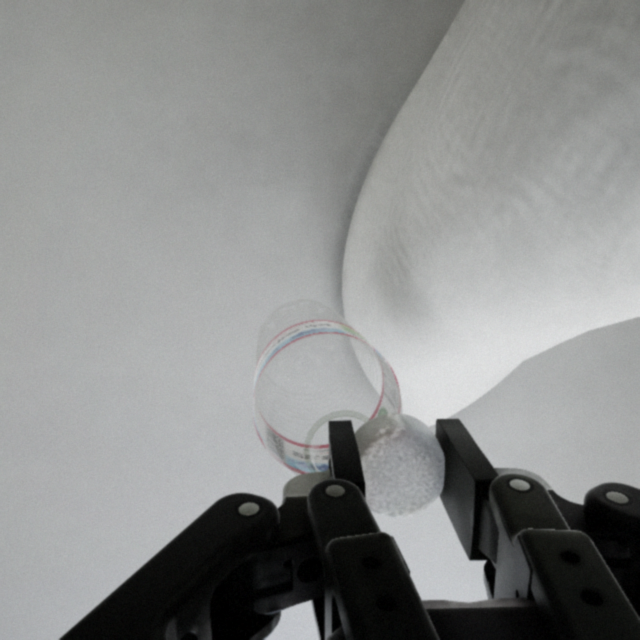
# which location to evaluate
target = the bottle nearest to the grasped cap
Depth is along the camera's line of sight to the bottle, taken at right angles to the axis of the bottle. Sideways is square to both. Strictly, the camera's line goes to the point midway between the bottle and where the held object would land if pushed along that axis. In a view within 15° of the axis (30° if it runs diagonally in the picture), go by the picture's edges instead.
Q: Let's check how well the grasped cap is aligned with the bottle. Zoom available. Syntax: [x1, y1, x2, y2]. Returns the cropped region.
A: [270, 330, 480, 540]
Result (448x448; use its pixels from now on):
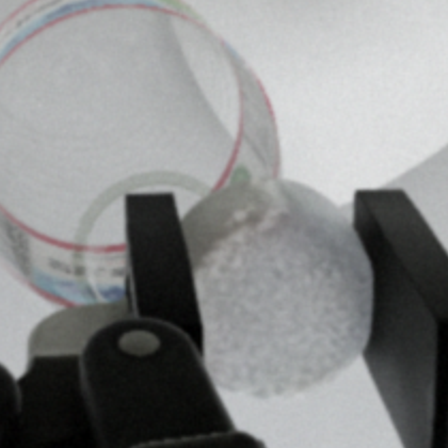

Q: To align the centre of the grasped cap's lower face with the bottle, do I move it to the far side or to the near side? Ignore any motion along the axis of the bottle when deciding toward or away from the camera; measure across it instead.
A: Far side

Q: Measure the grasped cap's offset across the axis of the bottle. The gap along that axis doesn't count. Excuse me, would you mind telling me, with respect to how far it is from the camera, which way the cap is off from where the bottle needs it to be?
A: Too near the camera

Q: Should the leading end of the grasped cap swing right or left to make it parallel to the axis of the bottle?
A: Left

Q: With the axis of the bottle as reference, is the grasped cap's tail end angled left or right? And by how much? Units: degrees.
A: 4.8° left

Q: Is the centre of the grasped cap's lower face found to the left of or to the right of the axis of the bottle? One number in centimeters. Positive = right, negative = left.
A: 1.30

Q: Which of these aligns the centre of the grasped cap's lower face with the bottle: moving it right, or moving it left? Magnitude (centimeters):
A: 1.30 cm left
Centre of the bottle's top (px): [168, 281]
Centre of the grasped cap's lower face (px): [261, 270]
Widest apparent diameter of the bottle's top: 146 px
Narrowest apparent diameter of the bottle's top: 135 px
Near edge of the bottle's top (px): [137, 219]
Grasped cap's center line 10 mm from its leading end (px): [274, 305]
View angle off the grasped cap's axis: 28.1°
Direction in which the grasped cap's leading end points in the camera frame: [-0.04, -0.21, 0.98]
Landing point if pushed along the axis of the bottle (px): [239, 232]
